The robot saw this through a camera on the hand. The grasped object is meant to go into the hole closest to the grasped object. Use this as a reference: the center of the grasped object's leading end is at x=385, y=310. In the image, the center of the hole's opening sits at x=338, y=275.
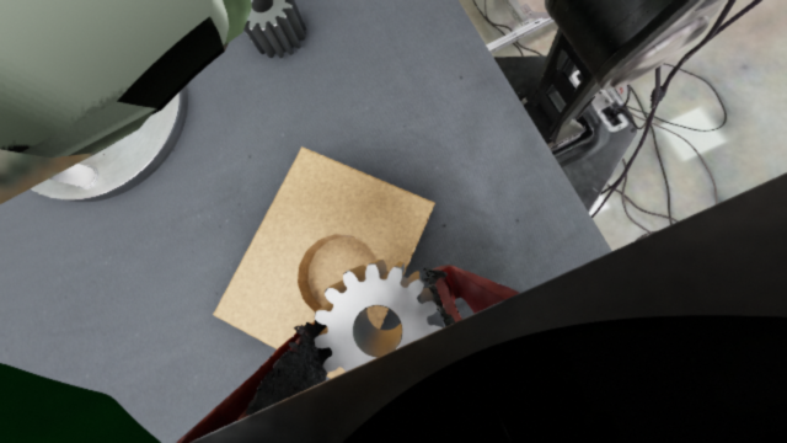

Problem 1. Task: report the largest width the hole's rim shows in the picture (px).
85 px
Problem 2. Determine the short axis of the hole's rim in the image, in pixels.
81 px
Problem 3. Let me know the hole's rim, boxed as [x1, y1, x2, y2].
[297, 234, 379, 318]
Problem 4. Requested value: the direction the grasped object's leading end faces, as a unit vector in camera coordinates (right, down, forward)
[0.07, 0.09, 0.99]
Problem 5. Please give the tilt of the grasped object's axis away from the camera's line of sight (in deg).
15°
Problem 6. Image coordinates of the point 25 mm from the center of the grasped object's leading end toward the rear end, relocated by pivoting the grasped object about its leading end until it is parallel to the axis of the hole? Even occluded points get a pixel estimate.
x=378, y=324
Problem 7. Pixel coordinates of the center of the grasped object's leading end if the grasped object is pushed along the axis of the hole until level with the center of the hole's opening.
x=391, y=300
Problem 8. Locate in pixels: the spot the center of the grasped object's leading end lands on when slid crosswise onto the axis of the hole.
x=317, y=278
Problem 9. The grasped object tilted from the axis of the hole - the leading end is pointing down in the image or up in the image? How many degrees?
Up, 4°
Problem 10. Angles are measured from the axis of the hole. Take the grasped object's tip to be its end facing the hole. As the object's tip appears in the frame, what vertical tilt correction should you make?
Tip tilted down
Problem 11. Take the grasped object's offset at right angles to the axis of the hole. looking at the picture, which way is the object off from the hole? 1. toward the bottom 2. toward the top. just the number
1
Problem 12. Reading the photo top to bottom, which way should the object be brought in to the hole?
Toward the top
